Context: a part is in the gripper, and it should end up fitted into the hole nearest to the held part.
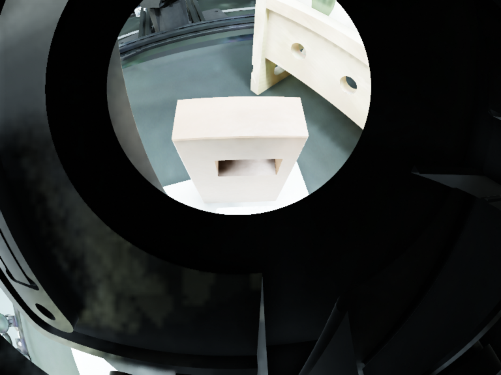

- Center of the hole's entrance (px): (248, 168)
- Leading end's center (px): (251, 213)
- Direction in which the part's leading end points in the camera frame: [-0.06, -0.88, 0.47]
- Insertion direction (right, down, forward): [-0.05, -0.94, 0.34]
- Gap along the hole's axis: 28.8 mm
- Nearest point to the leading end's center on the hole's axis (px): (250, 215)
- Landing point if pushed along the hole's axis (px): (248, 165)
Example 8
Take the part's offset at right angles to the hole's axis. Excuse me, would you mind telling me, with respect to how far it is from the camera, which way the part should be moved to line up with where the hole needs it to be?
Farther from the camera
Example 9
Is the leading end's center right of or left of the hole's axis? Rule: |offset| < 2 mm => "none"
none
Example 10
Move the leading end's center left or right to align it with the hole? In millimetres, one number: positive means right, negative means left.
-0.4
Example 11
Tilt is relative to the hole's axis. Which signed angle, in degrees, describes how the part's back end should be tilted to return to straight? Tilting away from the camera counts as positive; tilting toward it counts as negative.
+7.9°
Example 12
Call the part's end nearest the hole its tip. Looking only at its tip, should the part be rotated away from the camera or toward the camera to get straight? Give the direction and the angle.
Toward the camera, 7.9°
